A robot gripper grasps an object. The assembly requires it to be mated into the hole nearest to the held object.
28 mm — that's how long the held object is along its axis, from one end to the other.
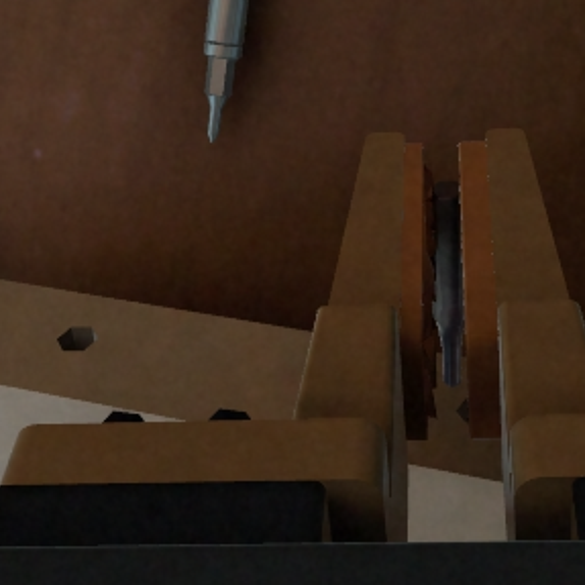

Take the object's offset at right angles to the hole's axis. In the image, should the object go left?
No
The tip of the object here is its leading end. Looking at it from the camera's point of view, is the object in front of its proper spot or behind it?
front
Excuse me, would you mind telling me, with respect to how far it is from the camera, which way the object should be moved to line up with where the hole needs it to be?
Farther from the camera
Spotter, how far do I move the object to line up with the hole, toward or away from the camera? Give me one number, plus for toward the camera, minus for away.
-1.9 mm
